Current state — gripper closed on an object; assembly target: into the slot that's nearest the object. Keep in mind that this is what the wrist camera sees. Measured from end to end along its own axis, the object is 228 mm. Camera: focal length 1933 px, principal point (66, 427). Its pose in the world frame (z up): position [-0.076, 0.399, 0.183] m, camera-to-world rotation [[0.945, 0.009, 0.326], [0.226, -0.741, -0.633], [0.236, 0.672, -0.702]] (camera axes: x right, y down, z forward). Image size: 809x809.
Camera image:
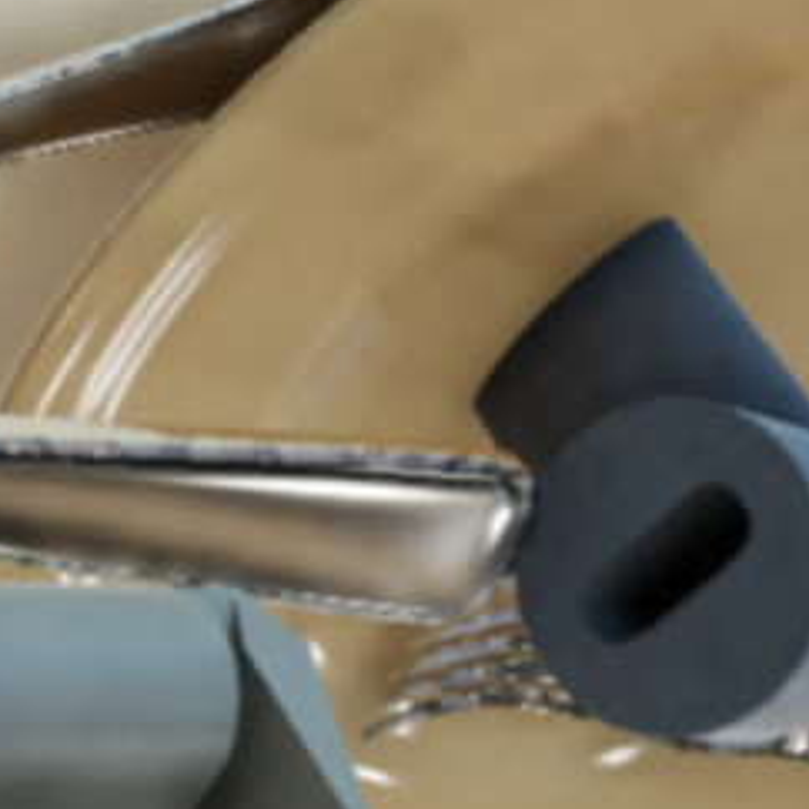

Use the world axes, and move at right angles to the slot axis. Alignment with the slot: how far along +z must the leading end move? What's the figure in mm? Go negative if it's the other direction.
+1.3
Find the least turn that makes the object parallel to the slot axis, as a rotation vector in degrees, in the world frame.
[1, 8, -9]
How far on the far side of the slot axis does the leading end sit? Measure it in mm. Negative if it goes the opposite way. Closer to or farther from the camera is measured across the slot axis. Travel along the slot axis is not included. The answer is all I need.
+1.7
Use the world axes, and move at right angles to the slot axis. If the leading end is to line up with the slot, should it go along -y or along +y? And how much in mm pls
0.8 mm +y
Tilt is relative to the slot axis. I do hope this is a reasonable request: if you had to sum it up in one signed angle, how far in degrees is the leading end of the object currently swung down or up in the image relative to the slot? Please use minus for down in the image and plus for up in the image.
+2°
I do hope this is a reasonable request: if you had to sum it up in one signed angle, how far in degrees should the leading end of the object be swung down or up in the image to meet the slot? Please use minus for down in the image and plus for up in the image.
-2°
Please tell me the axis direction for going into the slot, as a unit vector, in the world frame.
[0.88, -0.39, -0.26]
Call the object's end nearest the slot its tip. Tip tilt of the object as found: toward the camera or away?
As found, the tip is tilted 12° toward the camera.
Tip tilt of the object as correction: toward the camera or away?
As correction, the tip should be tilted 12° away from the camera.
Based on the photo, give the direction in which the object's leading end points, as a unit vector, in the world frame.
[0.96, -0.24, -0.12]
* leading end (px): (517, 542)
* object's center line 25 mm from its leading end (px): (330, 523)
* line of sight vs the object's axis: 43°
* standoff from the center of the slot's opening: 28.1 mm
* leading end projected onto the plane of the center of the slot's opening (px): (649, 562)
